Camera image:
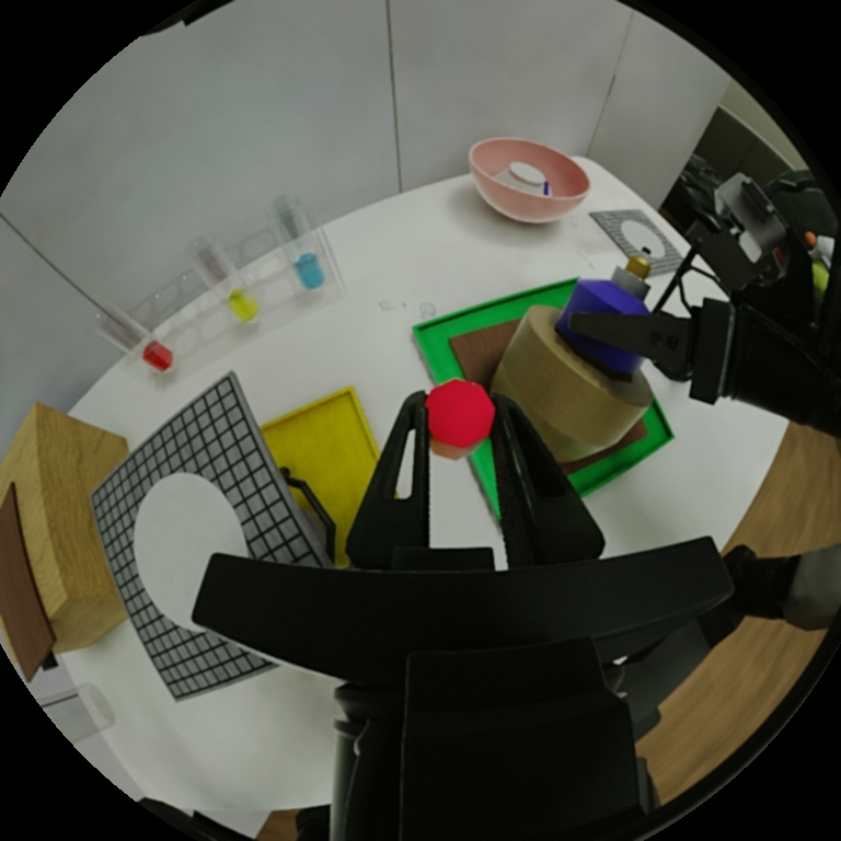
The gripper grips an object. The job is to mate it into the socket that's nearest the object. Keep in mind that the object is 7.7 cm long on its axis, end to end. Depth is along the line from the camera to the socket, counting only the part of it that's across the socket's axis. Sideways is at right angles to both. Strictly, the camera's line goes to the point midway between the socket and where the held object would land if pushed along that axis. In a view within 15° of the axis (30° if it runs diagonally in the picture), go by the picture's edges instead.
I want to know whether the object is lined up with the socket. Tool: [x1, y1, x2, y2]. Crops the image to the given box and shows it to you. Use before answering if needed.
[490, 210, 710, 430]
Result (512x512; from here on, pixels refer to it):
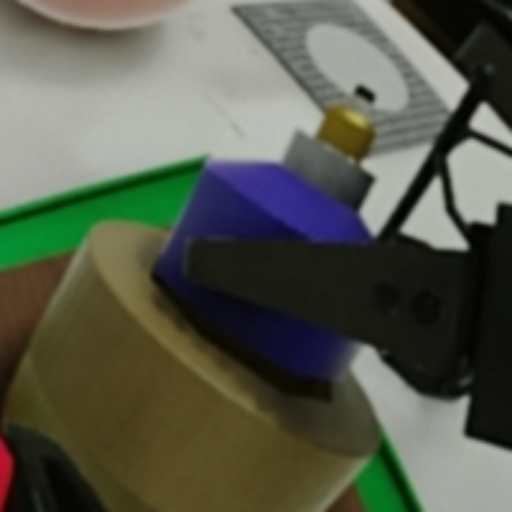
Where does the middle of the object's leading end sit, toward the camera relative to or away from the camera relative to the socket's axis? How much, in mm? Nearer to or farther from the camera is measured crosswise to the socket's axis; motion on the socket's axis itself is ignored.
Can't tell exactly from this view: probably between 3.0 mm toward and 9.0 mm away. A closer look or another angle would help.
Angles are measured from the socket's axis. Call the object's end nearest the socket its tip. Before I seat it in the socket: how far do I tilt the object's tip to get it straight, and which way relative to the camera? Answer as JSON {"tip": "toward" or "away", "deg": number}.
{"tip": "away", "deg": 1.9}
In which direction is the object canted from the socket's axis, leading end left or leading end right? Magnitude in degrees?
right, 3.8°
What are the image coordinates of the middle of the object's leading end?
(250, 312)
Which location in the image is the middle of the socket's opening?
(245, 323)
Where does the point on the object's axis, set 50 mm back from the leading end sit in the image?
(328, 168)
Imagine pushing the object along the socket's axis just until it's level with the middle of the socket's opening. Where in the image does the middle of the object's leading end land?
(244, 322)
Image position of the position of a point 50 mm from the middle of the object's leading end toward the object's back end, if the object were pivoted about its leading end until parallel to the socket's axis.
(337, 175)
